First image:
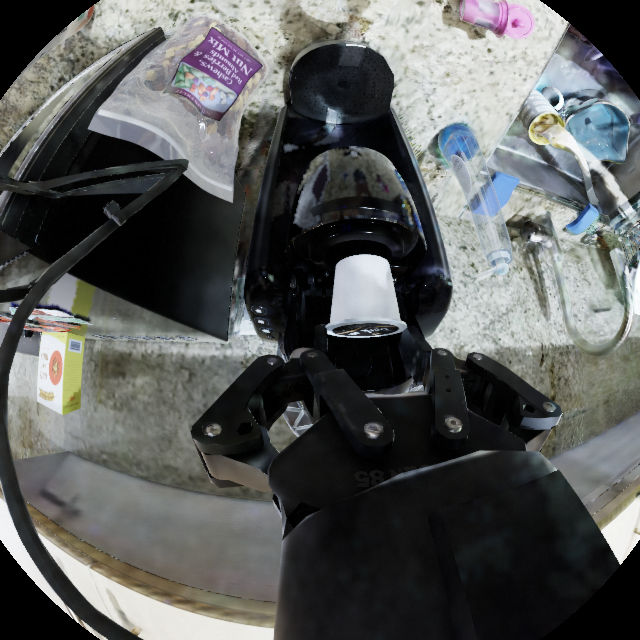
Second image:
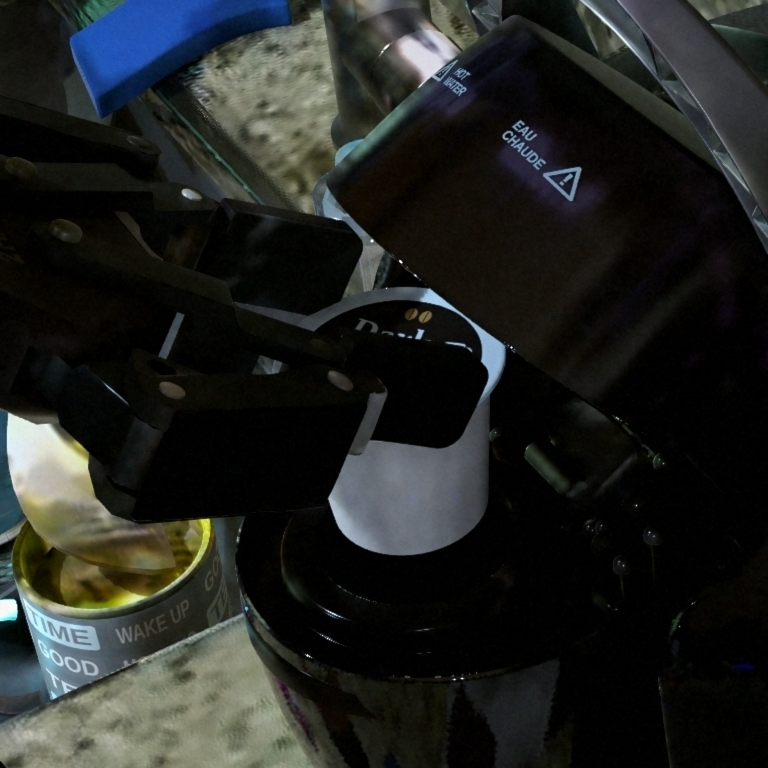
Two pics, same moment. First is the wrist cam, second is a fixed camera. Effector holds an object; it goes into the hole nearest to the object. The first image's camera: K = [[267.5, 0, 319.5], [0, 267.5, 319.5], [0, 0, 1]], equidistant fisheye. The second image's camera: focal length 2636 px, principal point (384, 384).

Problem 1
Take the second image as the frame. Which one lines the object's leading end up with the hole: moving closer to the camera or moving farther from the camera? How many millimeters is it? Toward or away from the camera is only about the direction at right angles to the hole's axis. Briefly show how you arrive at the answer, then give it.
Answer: The second image: leading end at (411, 501), hole at (416, 533)
The first image: leading end at (362, 266), hole at (356, 257)
Let g be the gap along the axis, d the offset away from the second image's camera, and s the offset to the right in the second image
s ≈ -0.1 mm
In the second image it looks 7.5 mm out along the axis: 0.74 g + 0.67 d = 7.5
In the first image it looks 3.4 mm across the axis (right is positive): 0.85 d - 0.52 s = 3.4
Solving: g = 6.6 mm, d = 3.9 mm
=> Closer, 3.9 mm
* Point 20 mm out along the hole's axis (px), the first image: (358, 284)
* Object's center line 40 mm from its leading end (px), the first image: (365, 325)
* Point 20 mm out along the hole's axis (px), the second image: (406, 468)
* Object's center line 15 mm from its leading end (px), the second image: (403, 453)
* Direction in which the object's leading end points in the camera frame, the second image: [0.12, 0.76, 0.64]
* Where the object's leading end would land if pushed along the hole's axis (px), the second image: (414, 522)
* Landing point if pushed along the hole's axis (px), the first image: (361, 258)
